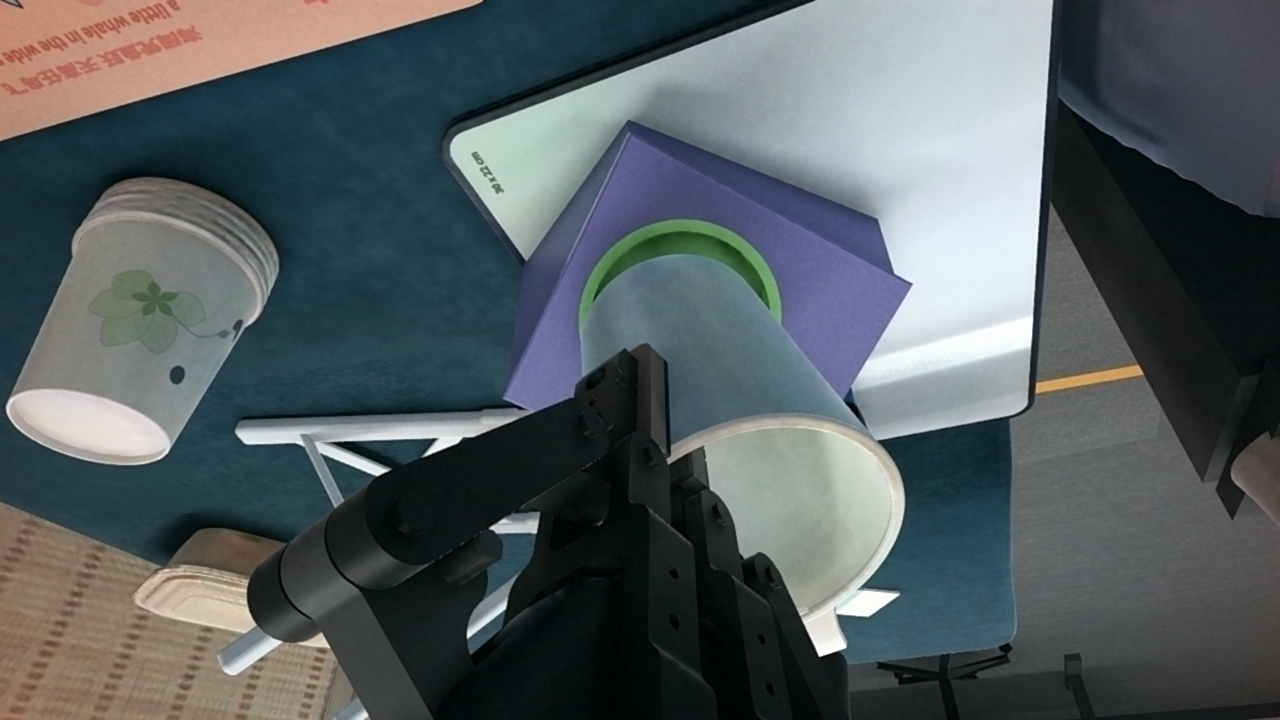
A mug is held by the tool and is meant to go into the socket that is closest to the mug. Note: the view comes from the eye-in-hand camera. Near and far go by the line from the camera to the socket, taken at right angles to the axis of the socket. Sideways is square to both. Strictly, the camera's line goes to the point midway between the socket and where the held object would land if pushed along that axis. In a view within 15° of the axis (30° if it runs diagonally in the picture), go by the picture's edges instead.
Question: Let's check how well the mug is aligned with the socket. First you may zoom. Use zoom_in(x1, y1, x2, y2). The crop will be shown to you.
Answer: zoom_in(340, 130, 840, 630)
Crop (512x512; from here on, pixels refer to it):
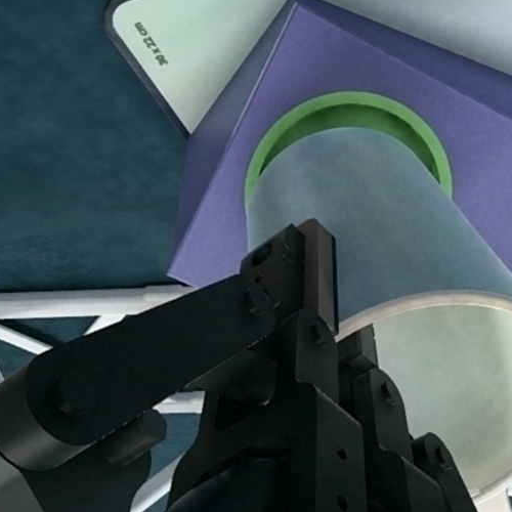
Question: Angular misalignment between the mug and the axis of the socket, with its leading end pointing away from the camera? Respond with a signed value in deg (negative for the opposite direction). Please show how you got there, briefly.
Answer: Leading end at (339, 210)
50 mm back along its center line: (373, 297)
If it were straight, that would be at (359, 254)
The difference has a component of 48.2 px away from the camera
At about 3.22 px/mm, that's 48.2 / 3.22 = 15.0 mm
Its rear end leans asin(15.0 / 50) = 17° that way, so its leading end points towards the camera
=> -17
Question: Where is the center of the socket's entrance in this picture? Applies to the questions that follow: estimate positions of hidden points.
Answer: (349, 197)
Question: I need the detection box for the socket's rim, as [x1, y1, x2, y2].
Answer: [256, 103, 440, 284]
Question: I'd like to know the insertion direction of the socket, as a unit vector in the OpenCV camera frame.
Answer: [-0.07, -0.28, 0.96]
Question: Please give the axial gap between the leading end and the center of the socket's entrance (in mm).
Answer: 10.2 mm
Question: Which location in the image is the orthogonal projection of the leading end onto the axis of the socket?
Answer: (352, 204)
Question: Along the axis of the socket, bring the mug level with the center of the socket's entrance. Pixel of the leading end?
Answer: (336, 203)
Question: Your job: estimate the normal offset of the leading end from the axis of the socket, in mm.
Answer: 5.2 mm
